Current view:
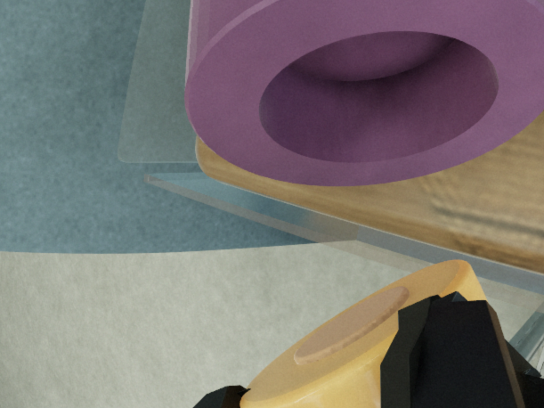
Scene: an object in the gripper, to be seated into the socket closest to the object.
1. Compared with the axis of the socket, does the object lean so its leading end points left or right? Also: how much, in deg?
25° left
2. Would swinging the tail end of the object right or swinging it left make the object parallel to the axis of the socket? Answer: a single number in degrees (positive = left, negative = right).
25
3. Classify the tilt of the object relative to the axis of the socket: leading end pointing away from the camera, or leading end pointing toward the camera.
toward
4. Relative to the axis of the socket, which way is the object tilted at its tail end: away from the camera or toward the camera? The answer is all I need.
away
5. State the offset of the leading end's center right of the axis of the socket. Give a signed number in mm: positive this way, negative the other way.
-9.1
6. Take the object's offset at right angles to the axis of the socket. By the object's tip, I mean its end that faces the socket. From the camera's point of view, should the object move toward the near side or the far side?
Toward the near side.
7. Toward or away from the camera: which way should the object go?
Toward the camera
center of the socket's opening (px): [380, 108]
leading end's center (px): [345, 321]
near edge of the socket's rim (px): [377, 31]
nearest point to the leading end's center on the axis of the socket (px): [412, 310]
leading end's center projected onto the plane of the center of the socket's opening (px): [323, 121]
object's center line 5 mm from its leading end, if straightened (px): [349, 357]
